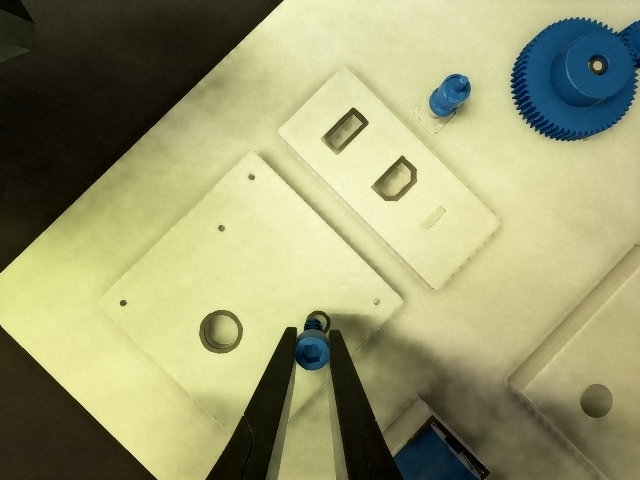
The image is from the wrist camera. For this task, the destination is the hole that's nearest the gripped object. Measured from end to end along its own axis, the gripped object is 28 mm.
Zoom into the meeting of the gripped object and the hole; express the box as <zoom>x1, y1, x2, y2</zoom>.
<zoom>260, 270, 360, 370</zoom>
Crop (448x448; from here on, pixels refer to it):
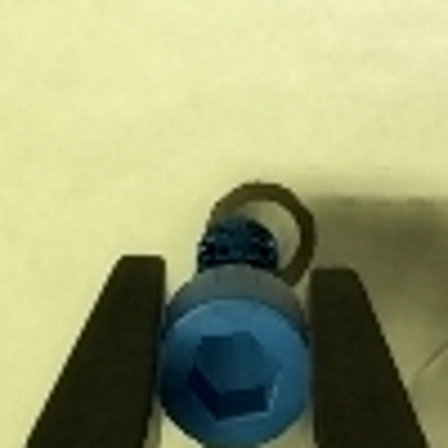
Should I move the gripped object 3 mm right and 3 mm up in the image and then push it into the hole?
No. That move goes the wrong way. Swing the gripped object's tail end 5° up in the image, pivoting on its leading end. Shift the gripped object 3 mm right and 3 mm down in the image. Then guide it straight in.
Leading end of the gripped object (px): (238, 255)
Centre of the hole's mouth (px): (260, 239)
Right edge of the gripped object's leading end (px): (279, 255)
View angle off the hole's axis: 14°
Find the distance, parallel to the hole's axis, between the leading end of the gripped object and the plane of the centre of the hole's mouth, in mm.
Unclear when looking along the axis: about 12 to 29 mm. A look from the side would settle it.
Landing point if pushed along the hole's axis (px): (237, 214)
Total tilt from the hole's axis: 5°
